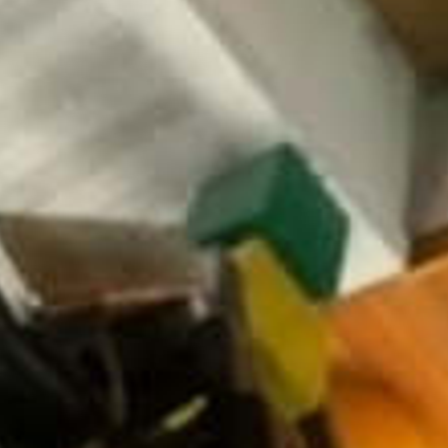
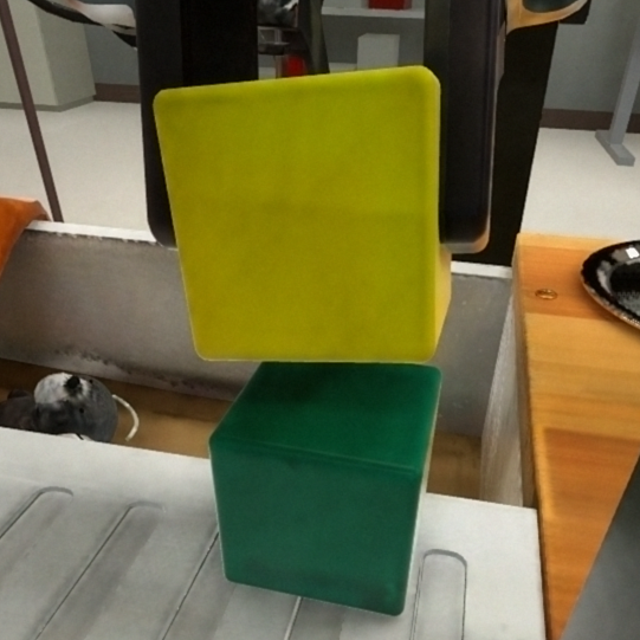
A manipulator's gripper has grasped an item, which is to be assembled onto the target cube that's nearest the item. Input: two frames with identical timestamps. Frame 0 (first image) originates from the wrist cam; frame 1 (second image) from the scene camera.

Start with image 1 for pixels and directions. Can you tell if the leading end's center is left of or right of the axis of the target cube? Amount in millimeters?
Left, 0.1 mm
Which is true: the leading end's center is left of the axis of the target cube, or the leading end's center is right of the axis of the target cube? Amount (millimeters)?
Left, 0.1 mm
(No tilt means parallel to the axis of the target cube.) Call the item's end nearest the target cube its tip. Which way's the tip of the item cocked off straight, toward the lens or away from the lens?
Away
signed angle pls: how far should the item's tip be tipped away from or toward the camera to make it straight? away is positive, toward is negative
-13°
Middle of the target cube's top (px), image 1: (253, 279)
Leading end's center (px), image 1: (243, 312)
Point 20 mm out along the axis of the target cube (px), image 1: (234, 342)
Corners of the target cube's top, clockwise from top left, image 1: (166, 257), (266, 213), (340, 301), (242, 337)
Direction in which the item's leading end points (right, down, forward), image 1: [0.08, -0.52, 0.85]
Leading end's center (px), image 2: (336, 330)
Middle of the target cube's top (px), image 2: (336, 396)
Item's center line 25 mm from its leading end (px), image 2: (324, 127)
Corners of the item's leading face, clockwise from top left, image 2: (192, 363), (271, 305), (451, 304), (433, 367)
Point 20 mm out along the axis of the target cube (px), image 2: (339, 265)
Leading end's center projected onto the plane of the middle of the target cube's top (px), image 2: (335, 396)
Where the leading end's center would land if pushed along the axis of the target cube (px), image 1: (253, 279)
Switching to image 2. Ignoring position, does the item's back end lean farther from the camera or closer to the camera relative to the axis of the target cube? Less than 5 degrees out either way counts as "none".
Farther
